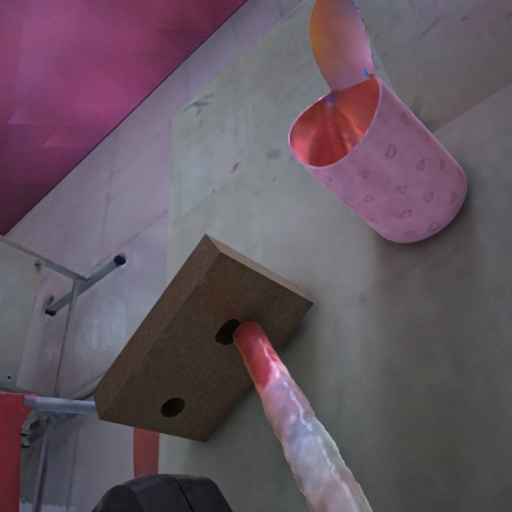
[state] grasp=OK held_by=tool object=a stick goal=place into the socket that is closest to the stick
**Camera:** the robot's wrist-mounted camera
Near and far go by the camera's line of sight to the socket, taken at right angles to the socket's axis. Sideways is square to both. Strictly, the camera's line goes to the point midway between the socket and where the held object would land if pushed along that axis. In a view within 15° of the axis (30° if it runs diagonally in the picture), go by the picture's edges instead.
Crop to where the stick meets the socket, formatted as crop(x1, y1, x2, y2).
crop(200, 300, 320, 420)
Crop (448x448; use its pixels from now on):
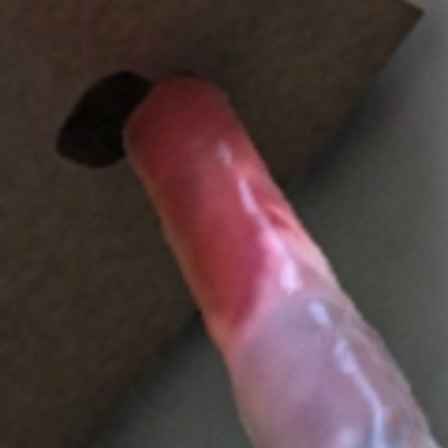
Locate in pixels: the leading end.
(175, 120)
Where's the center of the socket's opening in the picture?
(109, 121)
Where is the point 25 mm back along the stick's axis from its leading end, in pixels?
(214, 195)
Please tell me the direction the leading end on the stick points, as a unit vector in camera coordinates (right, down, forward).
[-0.27, -0.35, 0.90]
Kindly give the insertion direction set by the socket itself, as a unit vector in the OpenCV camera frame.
[-0.43, -0.46, 0.78]
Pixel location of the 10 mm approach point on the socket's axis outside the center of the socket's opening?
(132, 155)
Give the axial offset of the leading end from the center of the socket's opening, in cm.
0.4
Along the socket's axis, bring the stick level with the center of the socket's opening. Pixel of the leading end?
(166, 108)
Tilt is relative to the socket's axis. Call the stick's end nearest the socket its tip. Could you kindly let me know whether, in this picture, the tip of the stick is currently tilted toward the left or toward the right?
The tip is tilted toward the right.
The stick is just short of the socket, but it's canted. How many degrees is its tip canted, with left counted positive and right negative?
-4°
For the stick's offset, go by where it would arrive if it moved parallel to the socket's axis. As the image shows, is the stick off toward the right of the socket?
Yes
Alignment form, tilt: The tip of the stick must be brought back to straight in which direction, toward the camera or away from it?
The tip must be brought back 12° toward the camera.
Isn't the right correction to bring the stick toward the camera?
Yes
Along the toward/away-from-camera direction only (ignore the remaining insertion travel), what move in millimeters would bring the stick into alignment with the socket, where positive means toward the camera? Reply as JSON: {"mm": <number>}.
{"mm": 6}
